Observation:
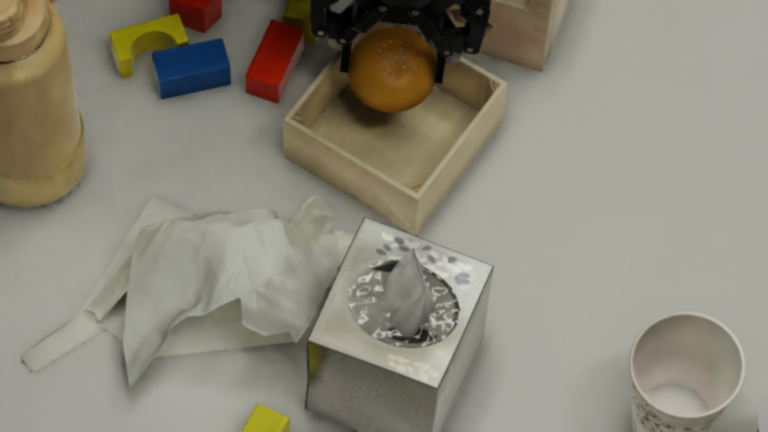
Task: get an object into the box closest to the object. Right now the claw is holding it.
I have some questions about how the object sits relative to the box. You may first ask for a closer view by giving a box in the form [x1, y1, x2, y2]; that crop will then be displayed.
[260, 0, 610, 350]
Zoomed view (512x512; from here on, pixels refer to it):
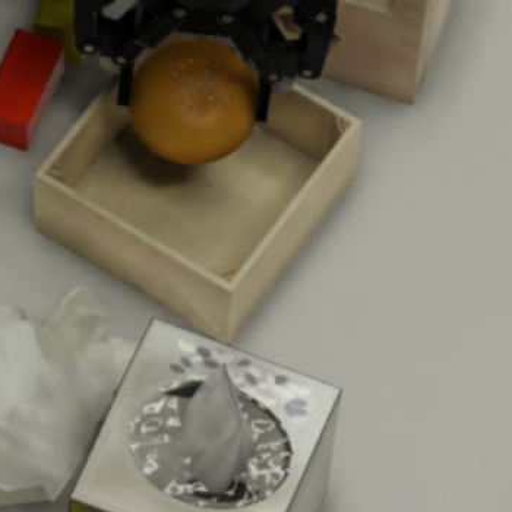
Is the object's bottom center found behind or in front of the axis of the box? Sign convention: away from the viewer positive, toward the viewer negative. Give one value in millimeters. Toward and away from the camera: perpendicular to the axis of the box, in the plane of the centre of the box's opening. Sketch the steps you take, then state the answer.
Bottom at [192, 103], box at [199, 148]
Gap along the axis ≈ 7.5 mm
Pushed straight in, it lands at [192, 110]
Its miss has a component of 37.7 px away from the viewer
Scale that way ≈ 1.55 px/mm
Offset = 37.7 / 1.55 = 24.3 mm
Final answer: 24.3
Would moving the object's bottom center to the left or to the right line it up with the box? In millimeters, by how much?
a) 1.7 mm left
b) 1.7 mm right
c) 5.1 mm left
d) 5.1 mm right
d
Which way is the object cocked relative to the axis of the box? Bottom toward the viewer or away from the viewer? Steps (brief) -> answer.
If it were straight, the object would be seen about 31° from end-on
It's seen about 21° from end-on
Its rear end leans 31 - 21 = 10° toward the viewer, so its bottom points away from the viewer
Final answer: away
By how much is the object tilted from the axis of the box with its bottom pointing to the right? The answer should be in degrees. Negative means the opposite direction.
-2
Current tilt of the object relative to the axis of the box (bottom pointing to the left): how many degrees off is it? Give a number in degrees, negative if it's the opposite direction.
2
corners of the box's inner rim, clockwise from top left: [170, 19], [350, 124], [230, 281], [47, 172]
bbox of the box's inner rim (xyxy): [47, 19, 350, 281]
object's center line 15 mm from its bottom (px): [194, 93]
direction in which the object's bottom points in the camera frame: [-0.05, 0.31, 0.95]
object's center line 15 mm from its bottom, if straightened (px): [193, 88]
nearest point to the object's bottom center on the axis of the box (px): [200, 141]
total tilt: 10 degrees
